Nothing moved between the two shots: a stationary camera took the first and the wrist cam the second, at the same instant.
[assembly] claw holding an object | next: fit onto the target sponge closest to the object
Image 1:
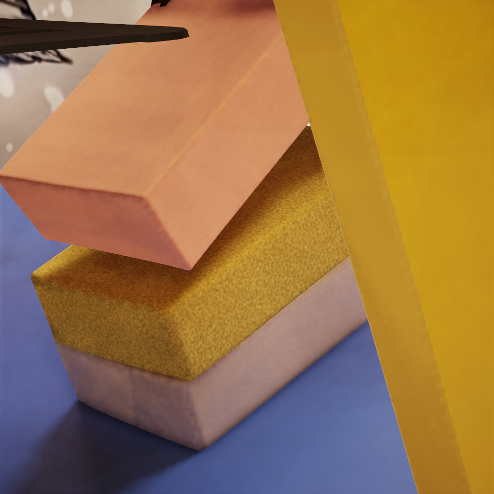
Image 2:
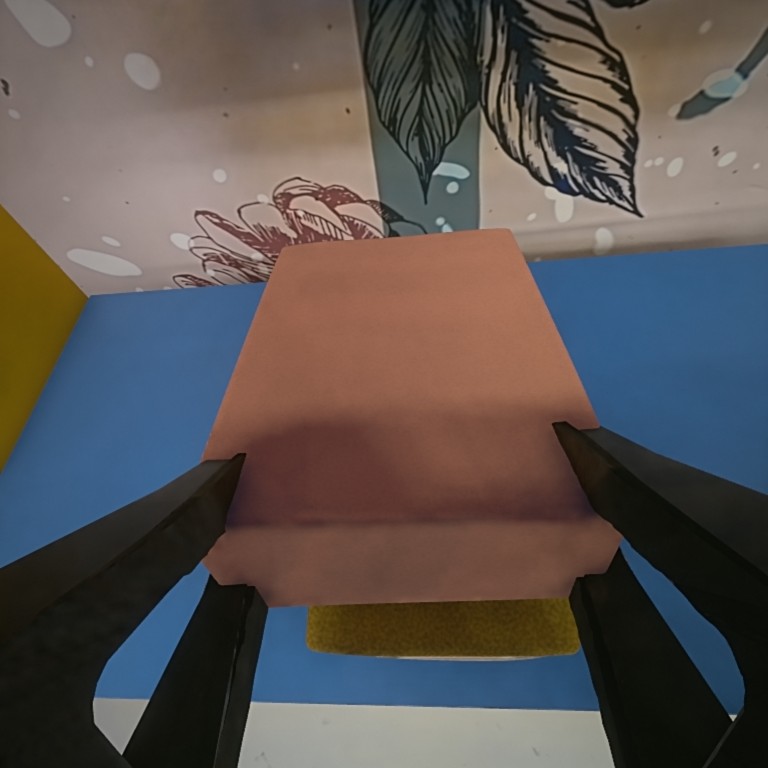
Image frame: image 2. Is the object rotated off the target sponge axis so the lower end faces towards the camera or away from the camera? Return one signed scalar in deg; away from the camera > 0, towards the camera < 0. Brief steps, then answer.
If it were straight, the object would be seen about 29° from end-on
It's seen about 44° from end-on
Its upper end leans 44 - 29 = 15° away from the camera, so its lower end points towards the camera
Final answer: -15
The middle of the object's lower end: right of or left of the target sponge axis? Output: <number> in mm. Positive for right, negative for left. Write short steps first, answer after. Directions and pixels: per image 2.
Lower end at (406, 416), target sponge at (430, 447)
Gap along the axis ≈ 20.6 mm
Pushed straight on, it lands at (411, 448)
Its miss has a component of 19.9 px left
Scale that way ≈ 3.25 px/mm
Offset = 19.9 / 3.25 = 6.1 mm
Final answer: -6.1
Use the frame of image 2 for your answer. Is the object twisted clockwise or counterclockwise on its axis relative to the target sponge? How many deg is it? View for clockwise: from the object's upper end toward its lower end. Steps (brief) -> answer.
Across its lower end, its midline runs from (281, 425) to (536, 407)
Matched to the target sponge, that would run from (281, 424) to (536, 408)
So it's rolled about 0°
Final answer: 0°
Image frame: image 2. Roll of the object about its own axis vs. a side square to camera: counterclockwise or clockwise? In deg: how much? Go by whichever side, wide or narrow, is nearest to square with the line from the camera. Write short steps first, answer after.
Across its lower end, its midline runs from (281, 425) to (536, 407)
Square to the camera, that would run from (280, 430) to (534, 403)
So it's rolled about 3° clockwise
Final answer: Clockwise, 3°
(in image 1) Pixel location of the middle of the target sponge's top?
(212, 201)
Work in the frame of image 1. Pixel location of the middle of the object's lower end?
(207, 145)
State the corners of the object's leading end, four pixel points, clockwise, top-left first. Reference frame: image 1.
(220, 42), (375, 44), (191, 271), (41, 244)
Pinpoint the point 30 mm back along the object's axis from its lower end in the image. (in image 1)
(161, 71)
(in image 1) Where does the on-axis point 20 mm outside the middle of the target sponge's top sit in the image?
(194, 145)
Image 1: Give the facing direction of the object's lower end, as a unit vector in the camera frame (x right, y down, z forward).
[0.44, 0.71, 0.56]
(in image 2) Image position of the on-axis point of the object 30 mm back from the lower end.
(396, 326)
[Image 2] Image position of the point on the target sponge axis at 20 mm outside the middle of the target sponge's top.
(428, 416)
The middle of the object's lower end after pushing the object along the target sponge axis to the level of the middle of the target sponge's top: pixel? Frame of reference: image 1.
(225, 203)
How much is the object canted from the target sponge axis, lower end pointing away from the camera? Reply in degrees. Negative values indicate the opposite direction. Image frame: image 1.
9
